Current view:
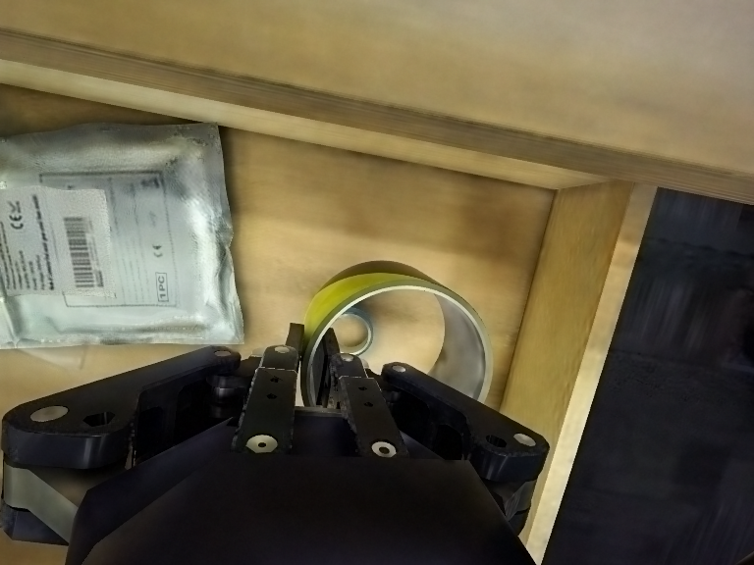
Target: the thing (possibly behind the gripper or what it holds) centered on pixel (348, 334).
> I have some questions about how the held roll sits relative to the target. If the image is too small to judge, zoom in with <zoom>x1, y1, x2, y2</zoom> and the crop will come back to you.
<zoom>270, 220, 500, 450</zoom>
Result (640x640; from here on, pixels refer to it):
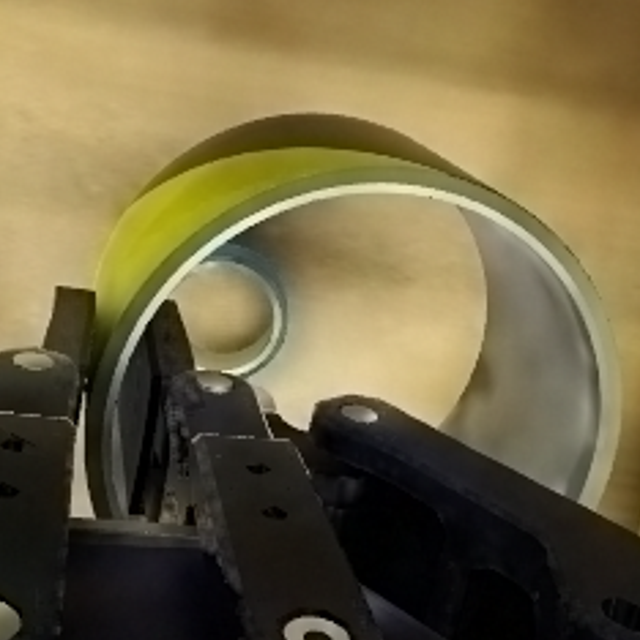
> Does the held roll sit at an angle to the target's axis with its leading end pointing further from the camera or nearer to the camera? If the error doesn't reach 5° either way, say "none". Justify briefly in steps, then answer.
Leading end at [304, 320]
30 mm back along its center line: [335, 378]
If it were straight, that would be at [306, 376]
The difference has a component of 0.4 px further from the camera
At about 5.35 px/mm, that's 0.4 / 5.35 = 0.1 mm
Its tail end leans asin(0.1 / 30) = 0° that way
=> none
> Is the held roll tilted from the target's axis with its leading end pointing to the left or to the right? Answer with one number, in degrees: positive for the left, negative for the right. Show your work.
Leading end at [304, 320]
30 mm back along its center line: [335, 378]
If it were straight, that would be at [306, 376]
The difference has a component of 29.4 px to the right
At about 5.67 px/mm, that's 29.4 / 5.67 = 5.2 mm
Its tail end leans asin(5.2 / 30) = 10° that way, so its leading end points to the left
=> 10
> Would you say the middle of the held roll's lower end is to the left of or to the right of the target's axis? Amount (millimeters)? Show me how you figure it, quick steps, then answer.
Leading end at [304, 320], target at [219, 319]
Gap along the axis ≈ 49.7 mm
Pushed straight on, it lands at [301, 256]
Its miss has a component of 75.3 px to the right
Scale that way ≈ 3.95 px/mm
Offset = 75.3 / 3.95 = 19.1 mm
=> 19.1 mm right
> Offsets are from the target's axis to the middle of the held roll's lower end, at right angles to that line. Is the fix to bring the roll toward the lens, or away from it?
Away from the lens, 18.8 mm.
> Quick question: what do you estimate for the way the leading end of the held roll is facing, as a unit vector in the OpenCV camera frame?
[-0.18, -0.20, 0.96]
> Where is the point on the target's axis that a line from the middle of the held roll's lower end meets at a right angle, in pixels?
[203, 398]
